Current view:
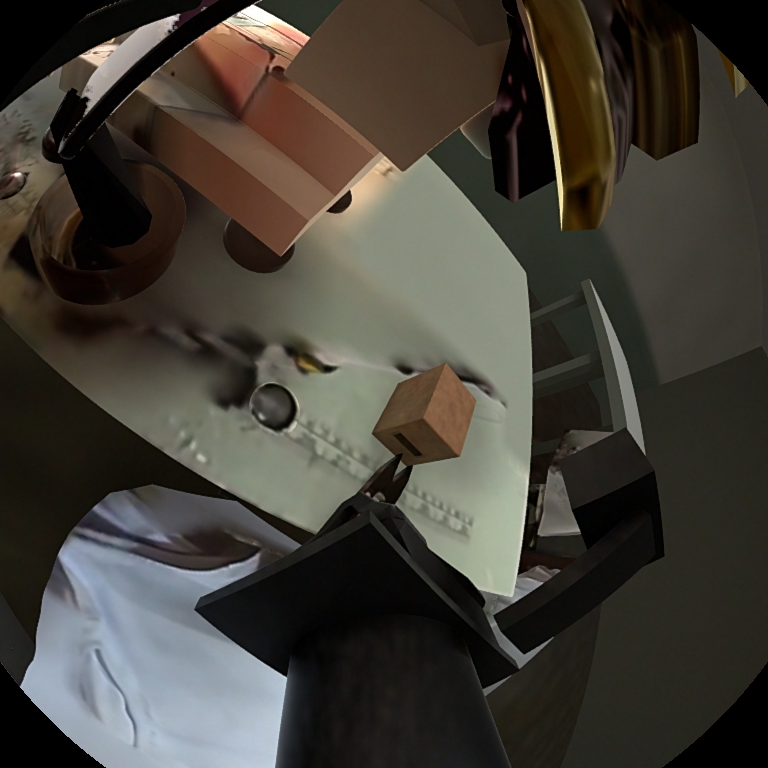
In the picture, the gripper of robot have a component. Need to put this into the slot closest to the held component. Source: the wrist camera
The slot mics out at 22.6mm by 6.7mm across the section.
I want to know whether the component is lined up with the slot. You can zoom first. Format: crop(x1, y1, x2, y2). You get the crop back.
crop(330, 390, 470, 530)
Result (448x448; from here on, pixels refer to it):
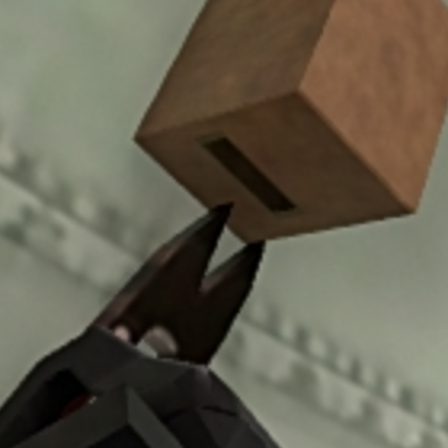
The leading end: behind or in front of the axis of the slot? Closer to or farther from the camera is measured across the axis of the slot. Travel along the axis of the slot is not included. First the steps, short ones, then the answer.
Leading end at (243, 222), slot at (250, 176)
Gap along the axis ≈ 2.8 mm
Pushed straight in, it lands at (247, 211)
Its miss has a component of 33.0 px away from the viewer
Scale that way ≈ 2.59 px/mm
Offset = 33.0 / 2.59 = 12.7 mm
So: Behind
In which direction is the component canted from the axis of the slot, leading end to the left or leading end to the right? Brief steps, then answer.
Leading end at (243, 222)
30 mm back along its center line: (162, 329)
If it were straight, that would be at (187, 347)
The difference has a component of 30.2 px to the left
At about 5.31 px/mm, that's 30.2 / 5.31 = 5.7 mm
Its tail end leans asin(5.7 / 30) = 11° that way, so its leading end points to the right
So: Right
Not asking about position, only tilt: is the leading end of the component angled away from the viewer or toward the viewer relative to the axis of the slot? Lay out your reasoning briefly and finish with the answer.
If it were straight, the component would be seen about 60° from end-on
It's seen about 58° from end-on
Its tail end leans 60 - 58 = 2° toward the viewer, so its leading end points away from the viewer
So: Away
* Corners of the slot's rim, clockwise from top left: (201, 143), (225, 137), (297, 208), (273, 213)
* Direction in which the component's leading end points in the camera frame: [0.54, -0.55, 0.64]
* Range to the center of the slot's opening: 20.4 cm
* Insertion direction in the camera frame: [0.38, -0.67, 0.64]
